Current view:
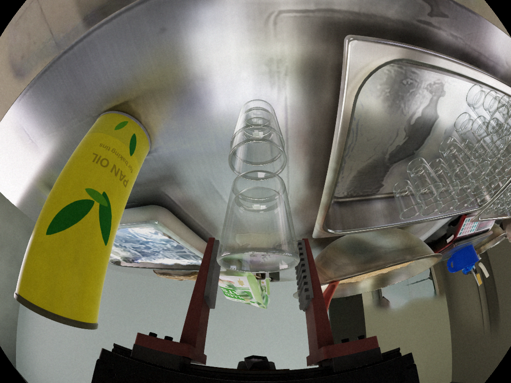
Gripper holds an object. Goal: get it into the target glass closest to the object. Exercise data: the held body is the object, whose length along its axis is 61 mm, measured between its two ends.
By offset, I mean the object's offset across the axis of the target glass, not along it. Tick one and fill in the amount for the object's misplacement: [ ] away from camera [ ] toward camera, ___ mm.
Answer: Toward camera, 6.9 mm
